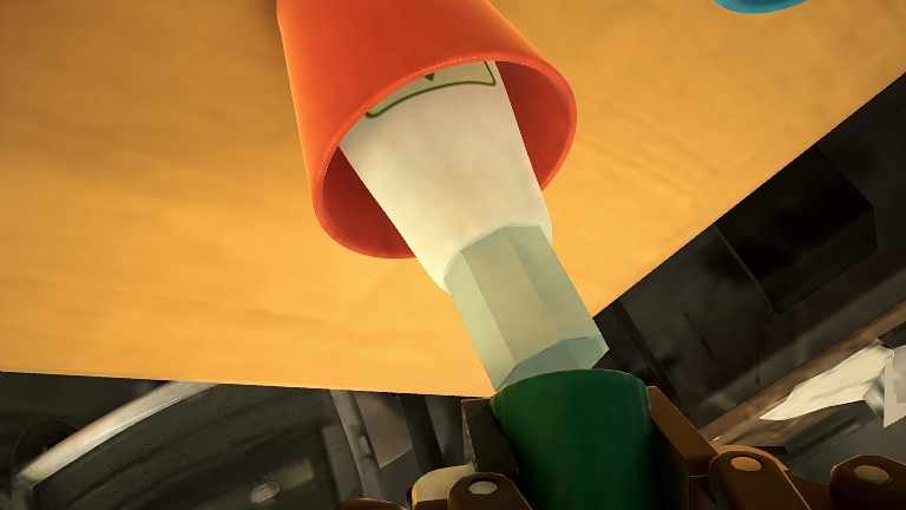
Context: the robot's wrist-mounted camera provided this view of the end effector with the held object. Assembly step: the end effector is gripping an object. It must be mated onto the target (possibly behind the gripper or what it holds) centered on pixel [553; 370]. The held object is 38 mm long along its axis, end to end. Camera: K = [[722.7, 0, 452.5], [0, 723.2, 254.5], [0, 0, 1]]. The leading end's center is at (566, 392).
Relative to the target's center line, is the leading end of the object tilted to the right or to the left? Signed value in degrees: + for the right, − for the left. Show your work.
Leading end at (566, 392)
20 mm back along its center line: (579, 485)
If it were straight, that would be at (610, 476)
The difference has a component of 31.8 px to the left
At about 4.82 px/mm, that's 31.8 / 4.82 = 6.6 mm
Its rear end leans asin(6.6 / 20) = 19° that way, so its leading end points to the right
Answer: 19
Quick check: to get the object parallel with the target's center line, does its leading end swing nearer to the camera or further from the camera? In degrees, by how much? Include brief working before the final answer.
If it were straight, the object would be seen about 72° from end-on
It's seen about 73° from end-on
Its rear end leans 73 - 72 = 1° further from the camera, so its leading end points nearer to the camera
Answer: further, 1 deg
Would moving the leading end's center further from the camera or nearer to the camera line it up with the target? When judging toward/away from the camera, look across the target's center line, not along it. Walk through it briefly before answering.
Leading end at (566, 392), target at (553, 370)
Gap along the axis ≈ 7.3 mm
Pushed straight on, it lands at (551, 364)
Its miss has a component of 5.3 px nearer to the camera
Scale that way ≈ 1.53 px/mm
Offset = 5.3 / 1.53 = 3.5 mm
Answer: further
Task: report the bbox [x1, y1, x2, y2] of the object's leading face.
[489, 366, 645, 415]
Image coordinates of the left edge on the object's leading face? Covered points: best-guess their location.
(490, 403)
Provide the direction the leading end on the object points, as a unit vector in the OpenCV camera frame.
[-0.06, -0.88, 0.48]
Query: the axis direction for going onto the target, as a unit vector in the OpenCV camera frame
[-0.37, -0.77, 0.52]
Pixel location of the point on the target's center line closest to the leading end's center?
(567, 397)
